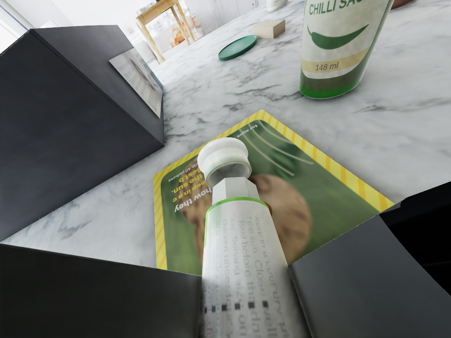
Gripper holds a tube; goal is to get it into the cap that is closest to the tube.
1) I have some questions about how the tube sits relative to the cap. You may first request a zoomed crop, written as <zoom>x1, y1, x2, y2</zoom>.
<zoom>90, 70, 330, 310</zoom>
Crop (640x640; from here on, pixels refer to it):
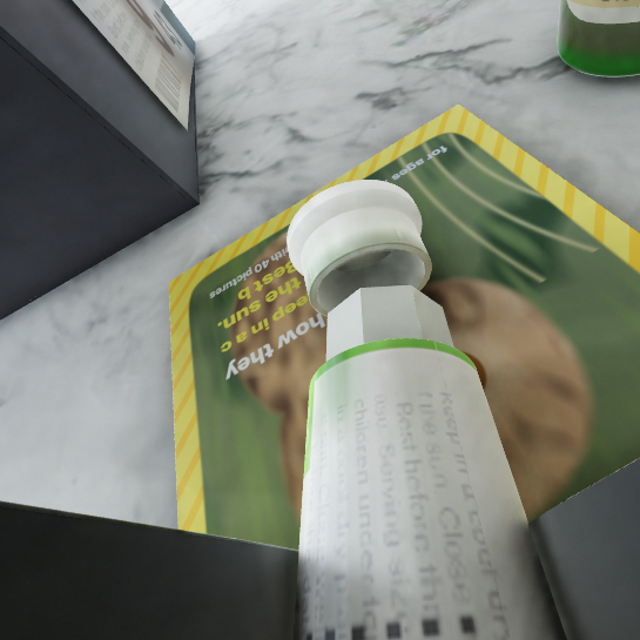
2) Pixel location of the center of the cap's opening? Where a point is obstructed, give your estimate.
(372, 286)
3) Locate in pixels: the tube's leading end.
(384, 325)
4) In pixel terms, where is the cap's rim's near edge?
(361, 253)
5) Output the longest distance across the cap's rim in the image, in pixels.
111
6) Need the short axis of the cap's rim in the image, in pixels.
60
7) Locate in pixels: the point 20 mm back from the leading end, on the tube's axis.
(397, 424)
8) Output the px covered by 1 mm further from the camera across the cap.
2.4
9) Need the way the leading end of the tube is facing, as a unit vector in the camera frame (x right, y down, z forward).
[-0.05, -0.66, 0.75]
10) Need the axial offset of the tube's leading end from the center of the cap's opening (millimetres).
11
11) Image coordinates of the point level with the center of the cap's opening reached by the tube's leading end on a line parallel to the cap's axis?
(369, 280)
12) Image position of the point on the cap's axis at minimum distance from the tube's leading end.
(386, 330)
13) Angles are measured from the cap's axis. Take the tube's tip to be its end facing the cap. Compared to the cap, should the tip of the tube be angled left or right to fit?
Left.
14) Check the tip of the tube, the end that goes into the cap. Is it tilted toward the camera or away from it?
Away from it
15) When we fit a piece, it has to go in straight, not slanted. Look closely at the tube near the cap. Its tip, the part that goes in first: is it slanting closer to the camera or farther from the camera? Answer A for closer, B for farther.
B
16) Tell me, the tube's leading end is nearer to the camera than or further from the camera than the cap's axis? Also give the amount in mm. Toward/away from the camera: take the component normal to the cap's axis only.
2 mm nearer
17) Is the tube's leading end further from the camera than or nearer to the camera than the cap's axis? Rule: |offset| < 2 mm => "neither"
Nearer
